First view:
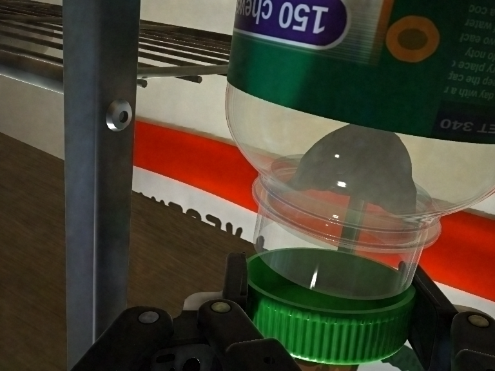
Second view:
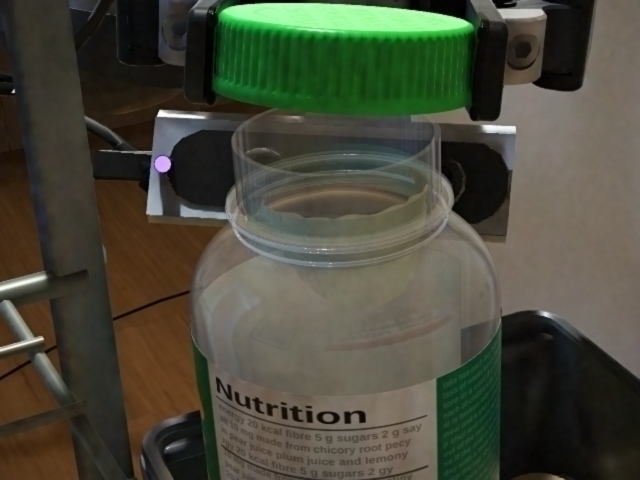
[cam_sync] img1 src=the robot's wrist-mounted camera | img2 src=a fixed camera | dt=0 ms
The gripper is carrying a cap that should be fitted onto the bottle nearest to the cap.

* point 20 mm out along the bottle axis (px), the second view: [331, 52]
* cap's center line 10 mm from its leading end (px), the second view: [344, 46]
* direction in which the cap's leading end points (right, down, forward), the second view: [-0.05, 0.96, 0.28]
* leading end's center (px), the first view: [325, 274]
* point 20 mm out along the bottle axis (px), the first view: [318, 304]
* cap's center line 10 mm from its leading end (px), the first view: [322, 301]
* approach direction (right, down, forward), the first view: [0.14, -0.92, -0.36]

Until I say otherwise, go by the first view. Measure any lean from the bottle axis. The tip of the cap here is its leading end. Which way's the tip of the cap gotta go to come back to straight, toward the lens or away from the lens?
Toward

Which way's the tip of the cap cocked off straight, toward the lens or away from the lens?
Away

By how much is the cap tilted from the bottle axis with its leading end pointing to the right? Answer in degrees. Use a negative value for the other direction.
-7.8

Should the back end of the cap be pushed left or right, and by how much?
Left, 7.8°
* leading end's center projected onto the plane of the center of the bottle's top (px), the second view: [344, 147]

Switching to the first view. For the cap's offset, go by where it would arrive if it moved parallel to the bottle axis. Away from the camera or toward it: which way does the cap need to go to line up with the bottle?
toward

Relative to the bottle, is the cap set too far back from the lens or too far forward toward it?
Too far back from the lens, 9.5 mm.
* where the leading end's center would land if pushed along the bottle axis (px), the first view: [333, 239]
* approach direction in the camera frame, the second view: [0.05, 0.89, 0.46]
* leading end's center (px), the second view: [341, 91]
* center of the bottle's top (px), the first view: [331, 252]
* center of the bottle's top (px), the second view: [335, 133]
